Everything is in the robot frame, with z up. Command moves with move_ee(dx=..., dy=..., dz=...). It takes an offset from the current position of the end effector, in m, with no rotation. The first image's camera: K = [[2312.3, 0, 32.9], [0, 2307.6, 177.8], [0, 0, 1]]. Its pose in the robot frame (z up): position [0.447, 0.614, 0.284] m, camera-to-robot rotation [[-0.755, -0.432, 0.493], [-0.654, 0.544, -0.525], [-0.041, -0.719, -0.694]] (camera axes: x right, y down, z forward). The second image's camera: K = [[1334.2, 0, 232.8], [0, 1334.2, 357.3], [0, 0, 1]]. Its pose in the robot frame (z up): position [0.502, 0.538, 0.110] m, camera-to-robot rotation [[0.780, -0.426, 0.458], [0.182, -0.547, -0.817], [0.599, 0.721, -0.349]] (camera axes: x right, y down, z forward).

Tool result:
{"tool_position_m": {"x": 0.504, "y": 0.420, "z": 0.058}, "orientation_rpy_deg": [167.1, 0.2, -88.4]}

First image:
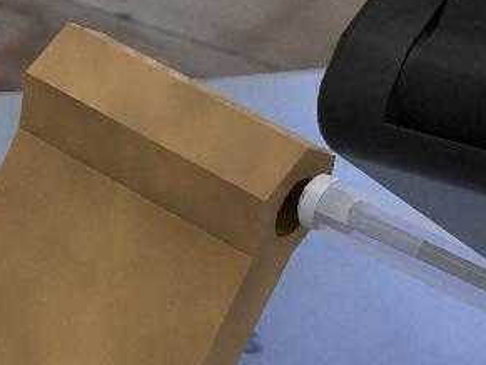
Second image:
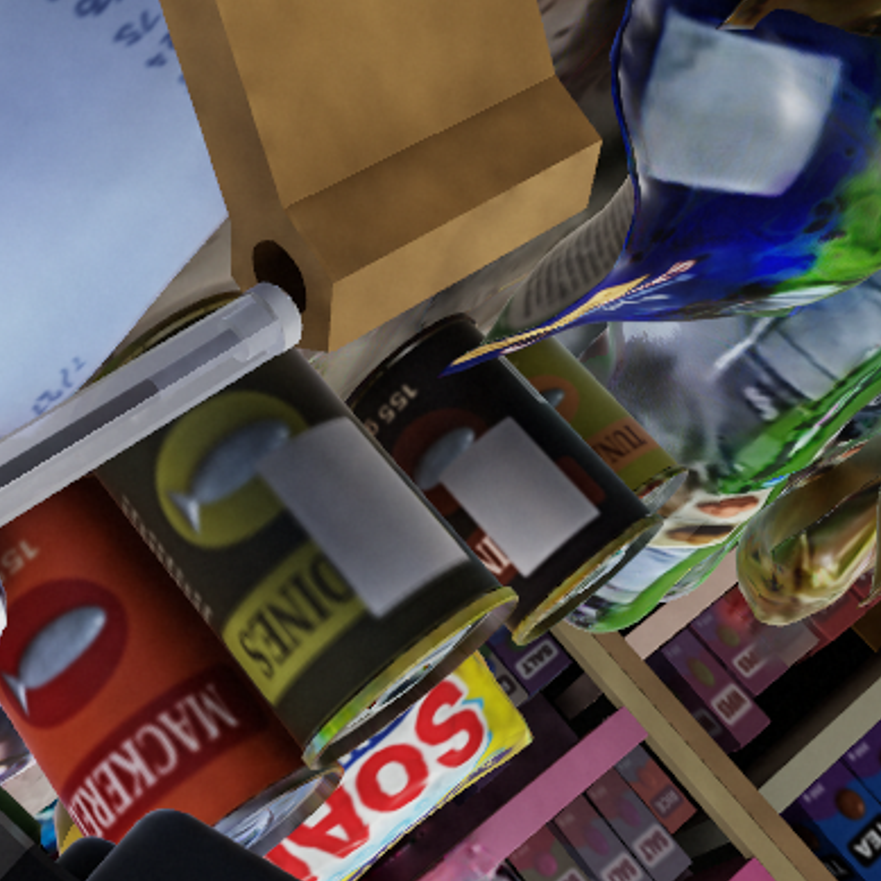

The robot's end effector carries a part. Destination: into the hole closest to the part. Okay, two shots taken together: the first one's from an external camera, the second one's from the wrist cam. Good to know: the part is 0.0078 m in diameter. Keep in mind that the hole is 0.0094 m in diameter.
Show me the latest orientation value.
[167.1, 0.2, -88.4]

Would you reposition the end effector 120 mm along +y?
move_ee(dx=0.000, dy=0.120, dz=0.000)

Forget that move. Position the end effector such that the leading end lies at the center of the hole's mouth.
move_ee(dx=0.003, dy=0.000, dz=-0.004)
